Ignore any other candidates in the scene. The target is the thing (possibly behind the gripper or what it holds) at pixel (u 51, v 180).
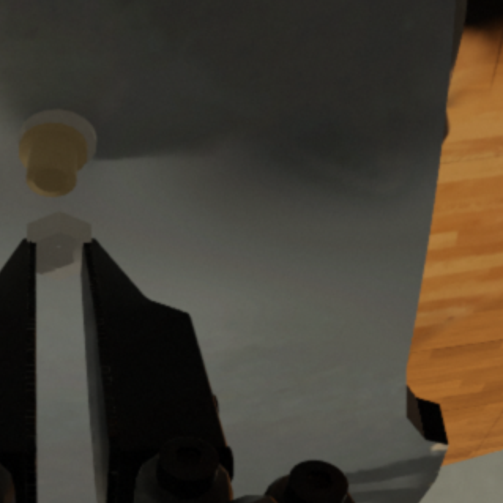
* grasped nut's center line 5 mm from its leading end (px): (59, 257)

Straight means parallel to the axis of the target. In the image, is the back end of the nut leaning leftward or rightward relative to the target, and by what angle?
Rightward, 3°

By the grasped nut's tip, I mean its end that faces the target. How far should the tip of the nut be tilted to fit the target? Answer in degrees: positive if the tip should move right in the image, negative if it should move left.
+3°

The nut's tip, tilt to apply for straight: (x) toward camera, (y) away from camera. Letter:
x

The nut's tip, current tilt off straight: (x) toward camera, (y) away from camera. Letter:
y
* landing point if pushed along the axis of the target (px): (62, 174)
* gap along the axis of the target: 15.2 mm

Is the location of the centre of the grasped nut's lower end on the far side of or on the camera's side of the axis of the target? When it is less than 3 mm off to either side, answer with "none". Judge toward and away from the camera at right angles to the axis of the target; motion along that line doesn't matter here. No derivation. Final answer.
none

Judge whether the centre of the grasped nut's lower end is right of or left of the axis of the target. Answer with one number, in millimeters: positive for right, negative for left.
2.0

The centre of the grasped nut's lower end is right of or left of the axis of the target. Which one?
right
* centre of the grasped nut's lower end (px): (58, 236)
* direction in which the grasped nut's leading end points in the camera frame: [-0.06, -0.71, 0.70]
